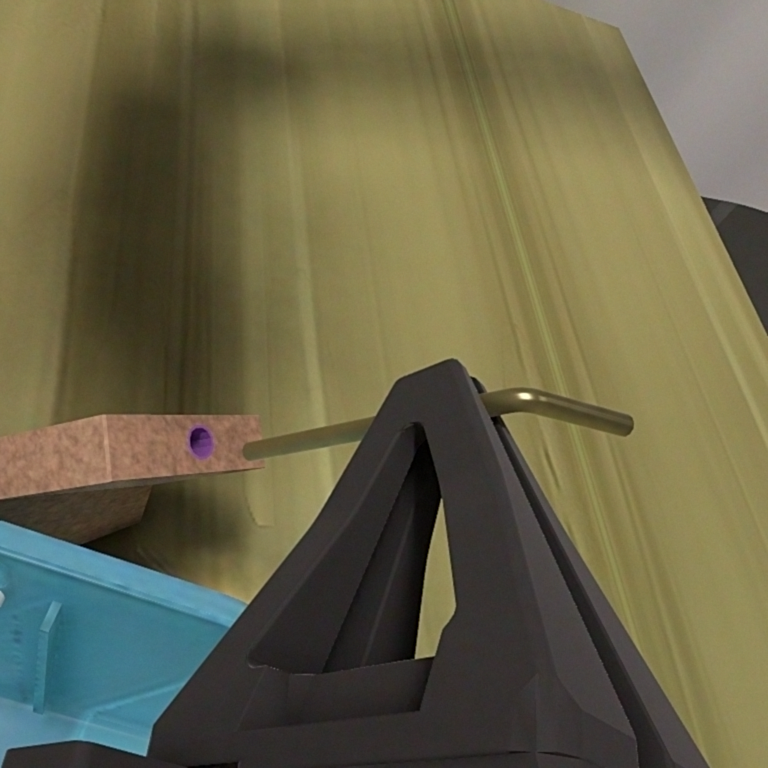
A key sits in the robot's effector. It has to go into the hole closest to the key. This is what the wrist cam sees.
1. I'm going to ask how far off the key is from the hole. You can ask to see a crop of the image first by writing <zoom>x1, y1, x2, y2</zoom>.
<zoom>140, 360, 350, 570</zoom>
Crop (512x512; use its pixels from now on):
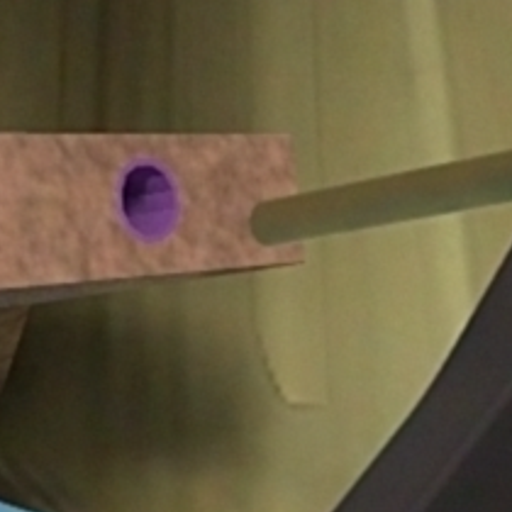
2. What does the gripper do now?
Swing the key's back end 7° farther from the camera, pivoting on its leading end. Shift the key 4.2 mm up in the image. Then push it straight in.
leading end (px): (267, 223)
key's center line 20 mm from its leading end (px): (421, 194)
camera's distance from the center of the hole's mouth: 19.2 cm
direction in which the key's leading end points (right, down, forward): [-0.78, 0.18, 0.60]
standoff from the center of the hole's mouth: 13.9 mm
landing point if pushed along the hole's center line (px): (157, 241)
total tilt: 8°
